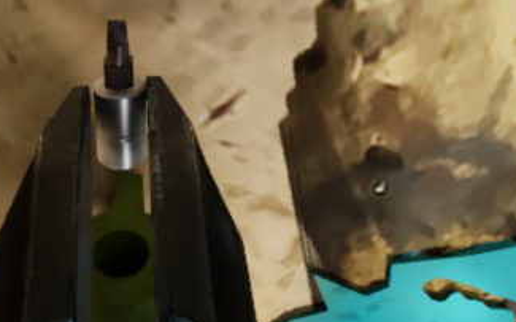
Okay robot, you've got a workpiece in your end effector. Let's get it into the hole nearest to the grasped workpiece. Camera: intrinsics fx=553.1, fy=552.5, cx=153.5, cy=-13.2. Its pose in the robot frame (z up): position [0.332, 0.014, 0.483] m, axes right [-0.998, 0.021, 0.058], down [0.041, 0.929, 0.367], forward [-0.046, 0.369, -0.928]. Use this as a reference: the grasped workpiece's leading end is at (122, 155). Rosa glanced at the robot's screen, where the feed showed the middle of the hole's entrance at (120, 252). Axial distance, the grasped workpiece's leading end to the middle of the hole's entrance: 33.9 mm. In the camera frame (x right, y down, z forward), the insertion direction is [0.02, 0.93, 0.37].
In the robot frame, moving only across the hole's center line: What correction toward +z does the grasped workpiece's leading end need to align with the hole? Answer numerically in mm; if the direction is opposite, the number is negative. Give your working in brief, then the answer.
Move to the right ≈ -1.7 mm, along [-1.00, 0.00, -0.04]
Move further from the camera ≈ 3.1 mm, along [0.04, 0.00, -1.00]
z: -1.7 × -0.04 + 3.1 × -1.0 = -3.0 mm
Answer: -3.0
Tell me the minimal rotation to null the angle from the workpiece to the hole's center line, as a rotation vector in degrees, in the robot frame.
[-1, 0, 0]
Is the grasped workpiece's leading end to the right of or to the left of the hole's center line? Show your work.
Leading end at (122, 155), hole at (120, 252)
Gap along the axis ≈ 33.9 mm
Pushed straight in, it lands at (128, 261)
Its miss has a component of 6.7 px to the right
Scale that way ≈ 3.83 px/mm
Offset = 6.7 / 3.83 = 1.7 mm
Answer: right
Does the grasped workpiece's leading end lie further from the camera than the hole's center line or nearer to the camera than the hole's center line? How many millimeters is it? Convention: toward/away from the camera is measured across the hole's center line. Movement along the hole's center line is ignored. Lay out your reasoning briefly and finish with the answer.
Leading end at (122, 155), hole at (120, 252)
Gap along the axis ≈ 33.9 mm
Pushed straight in, it lands at (128, 261)
Its miss has a component of 9.6 px nearer to the camera
Scale that way ≈ 3.12 px/mm
Offset = 9.6 / 3.12 = 3.1 mm
Answer: nearer, 3.1 mm
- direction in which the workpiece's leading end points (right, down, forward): [0.02, 0.93, 0.35]
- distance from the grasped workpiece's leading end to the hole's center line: 3.5 mm
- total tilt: 1°
